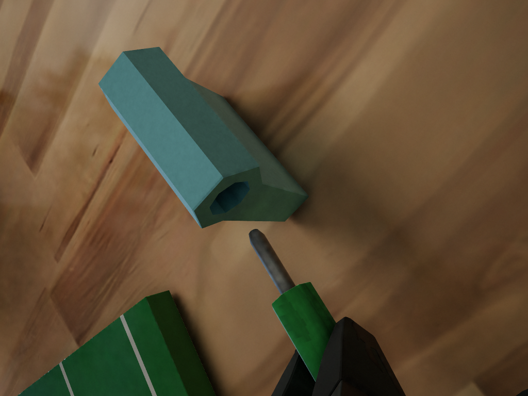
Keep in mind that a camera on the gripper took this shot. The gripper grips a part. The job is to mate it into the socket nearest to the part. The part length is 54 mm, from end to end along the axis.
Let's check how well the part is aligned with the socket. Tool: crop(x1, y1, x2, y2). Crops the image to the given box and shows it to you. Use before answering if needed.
crop(100, 136, 360, 396)
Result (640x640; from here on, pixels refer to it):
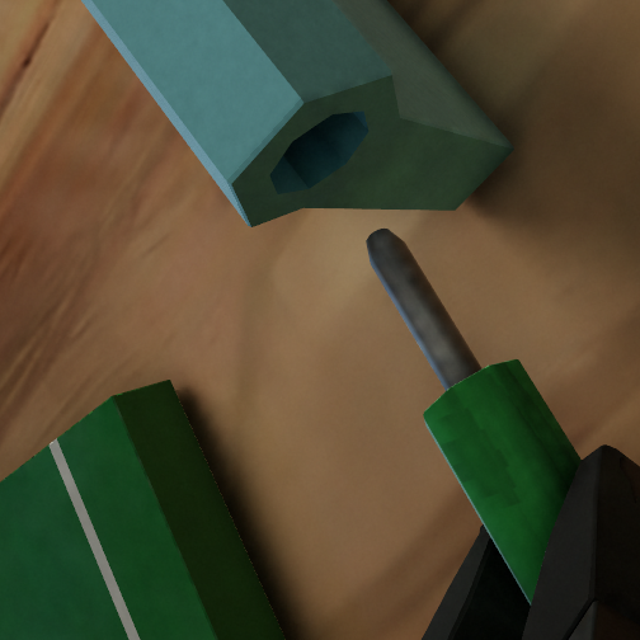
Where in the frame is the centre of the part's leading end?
(376, 234)
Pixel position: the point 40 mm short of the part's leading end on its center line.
(544, 513)
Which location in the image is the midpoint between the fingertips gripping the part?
(588, 497)
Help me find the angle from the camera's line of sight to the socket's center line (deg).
65°
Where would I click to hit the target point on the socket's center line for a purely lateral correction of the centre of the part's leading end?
(363, 207)
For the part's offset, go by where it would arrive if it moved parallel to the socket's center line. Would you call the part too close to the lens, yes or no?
No
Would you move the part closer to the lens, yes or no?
Yes
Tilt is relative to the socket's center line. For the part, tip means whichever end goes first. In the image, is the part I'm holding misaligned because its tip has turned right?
Yes
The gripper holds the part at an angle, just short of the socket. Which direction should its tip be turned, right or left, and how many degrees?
Left, 7 degrees
